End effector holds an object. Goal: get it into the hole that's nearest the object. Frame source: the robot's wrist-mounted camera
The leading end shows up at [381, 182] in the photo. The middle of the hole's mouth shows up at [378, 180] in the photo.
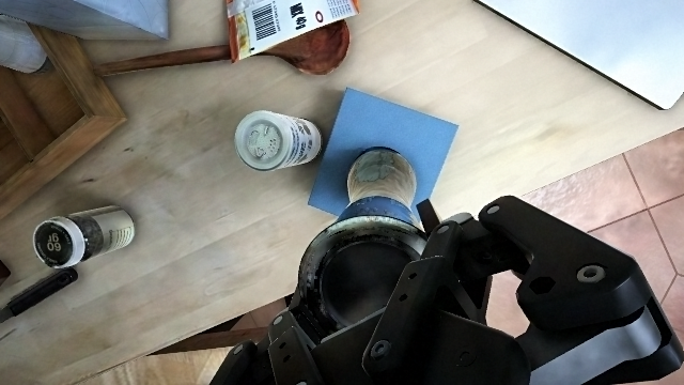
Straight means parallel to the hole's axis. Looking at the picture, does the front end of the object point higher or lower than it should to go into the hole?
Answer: higher
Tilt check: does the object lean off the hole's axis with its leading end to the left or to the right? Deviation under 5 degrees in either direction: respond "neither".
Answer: neither
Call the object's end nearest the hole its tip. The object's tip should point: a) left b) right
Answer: b
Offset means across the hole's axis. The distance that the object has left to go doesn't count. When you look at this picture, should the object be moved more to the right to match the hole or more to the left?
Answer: left
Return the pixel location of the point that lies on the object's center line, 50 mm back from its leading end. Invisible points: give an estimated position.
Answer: [381, 197]
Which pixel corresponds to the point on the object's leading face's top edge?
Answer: [382, 148]
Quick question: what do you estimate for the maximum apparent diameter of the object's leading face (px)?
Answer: 69 px
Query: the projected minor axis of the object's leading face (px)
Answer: 66 px
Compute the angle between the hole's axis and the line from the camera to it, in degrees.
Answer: 7.2 degrees
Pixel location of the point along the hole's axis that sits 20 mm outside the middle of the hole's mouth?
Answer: [377, 182]
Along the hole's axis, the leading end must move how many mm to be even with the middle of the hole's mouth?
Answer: Can't tell exactly when looking along the axis: about 0 to 18 mm. A side view would help.
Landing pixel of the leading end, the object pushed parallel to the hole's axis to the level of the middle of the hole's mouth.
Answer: [382, 181]
